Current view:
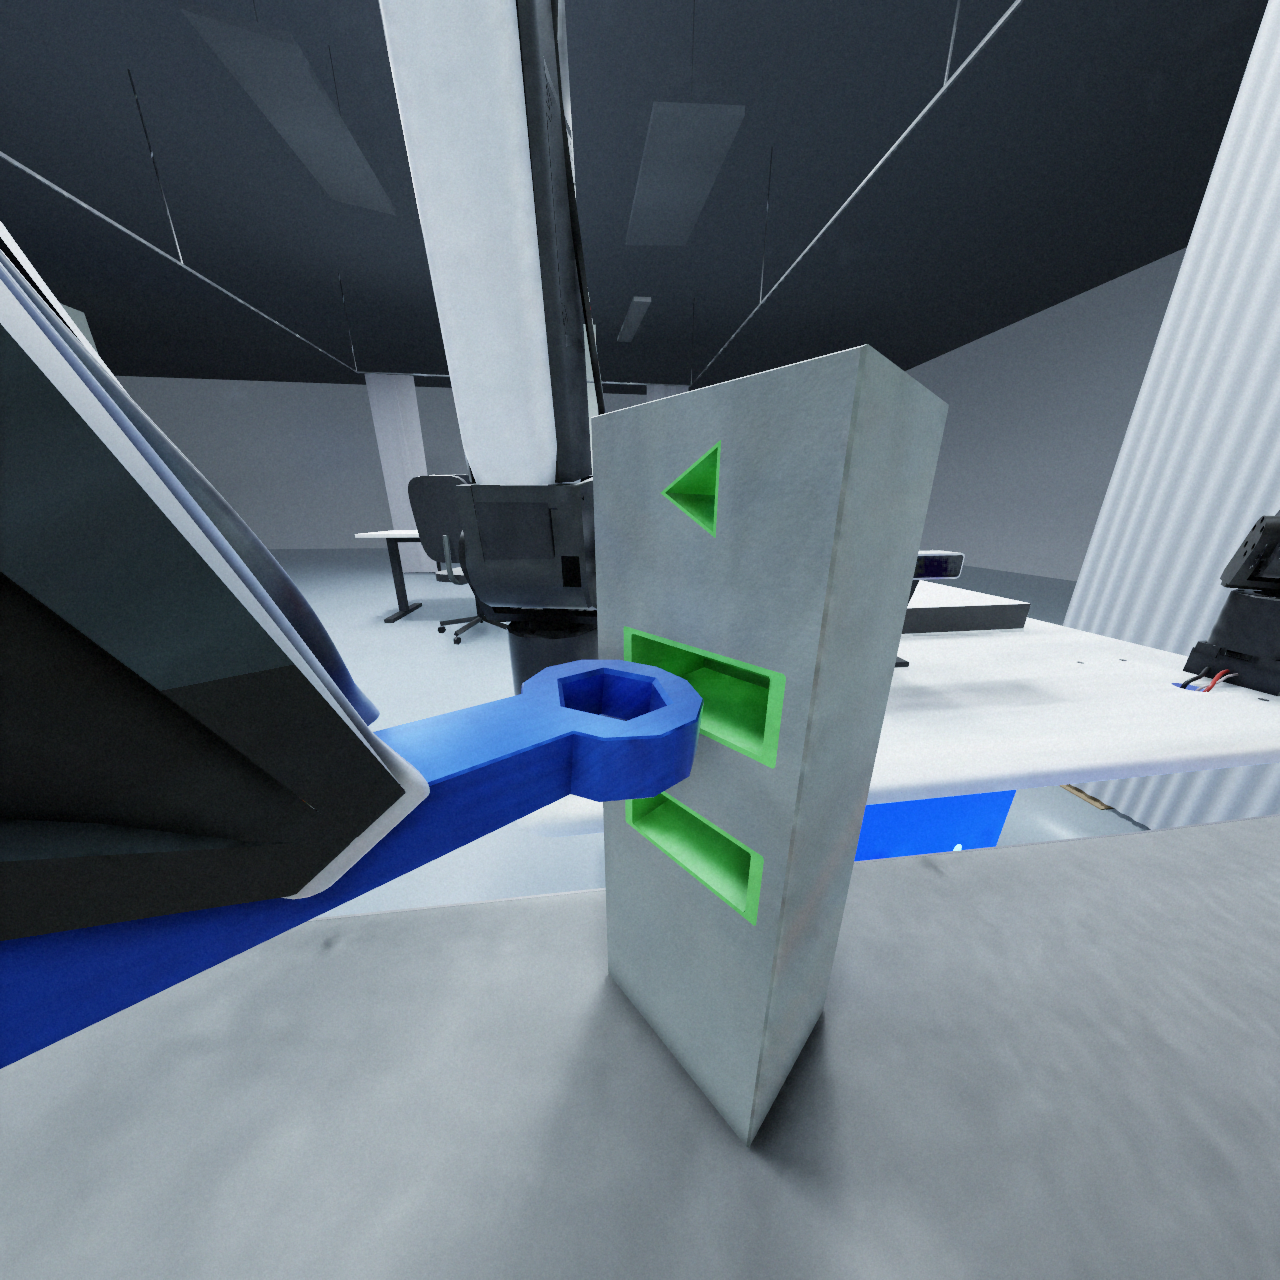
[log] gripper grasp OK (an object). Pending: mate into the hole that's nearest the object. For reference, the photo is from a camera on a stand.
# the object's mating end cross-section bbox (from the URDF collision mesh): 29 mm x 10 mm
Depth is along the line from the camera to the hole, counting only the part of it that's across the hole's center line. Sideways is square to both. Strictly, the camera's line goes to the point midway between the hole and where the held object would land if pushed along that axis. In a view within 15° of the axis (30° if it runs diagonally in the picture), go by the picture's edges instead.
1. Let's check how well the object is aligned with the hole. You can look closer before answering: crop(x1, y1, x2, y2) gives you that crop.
crop(320, 420, 850, 950)
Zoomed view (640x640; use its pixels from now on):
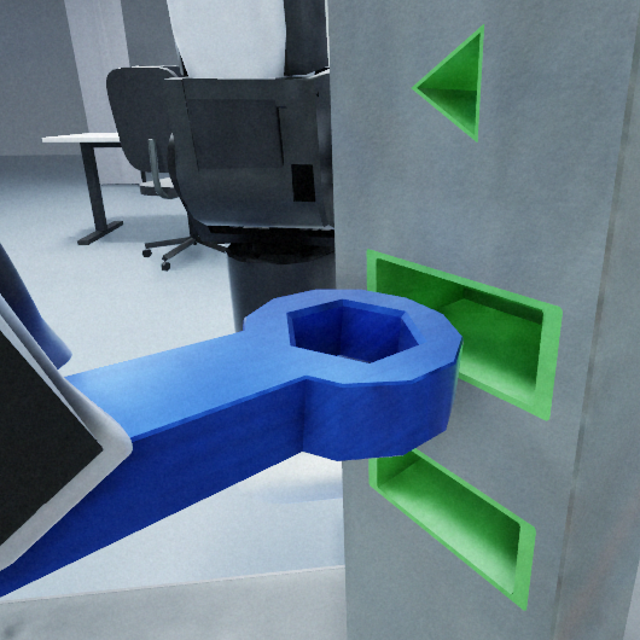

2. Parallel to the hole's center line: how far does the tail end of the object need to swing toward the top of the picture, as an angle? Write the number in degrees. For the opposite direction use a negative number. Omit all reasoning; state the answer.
-3

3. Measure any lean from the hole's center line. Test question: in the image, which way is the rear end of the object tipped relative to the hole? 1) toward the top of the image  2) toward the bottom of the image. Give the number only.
1

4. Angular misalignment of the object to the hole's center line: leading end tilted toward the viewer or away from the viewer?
away

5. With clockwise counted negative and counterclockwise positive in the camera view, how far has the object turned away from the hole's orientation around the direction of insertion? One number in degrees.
-3°

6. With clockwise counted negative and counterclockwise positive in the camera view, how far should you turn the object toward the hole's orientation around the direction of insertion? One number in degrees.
+3°
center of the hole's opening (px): x=445, y=323
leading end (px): x=421, y=334
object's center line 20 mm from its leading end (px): x=319, y=371
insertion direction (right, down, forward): [0.73, -0.21, 0.65]
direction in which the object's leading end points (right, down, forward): [0.72, -0.14, 0.68]
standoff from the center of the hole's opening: 0.57 cm
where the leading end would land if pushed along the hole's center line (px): x=444, y=324
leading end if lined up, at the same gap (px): x=422, y=333
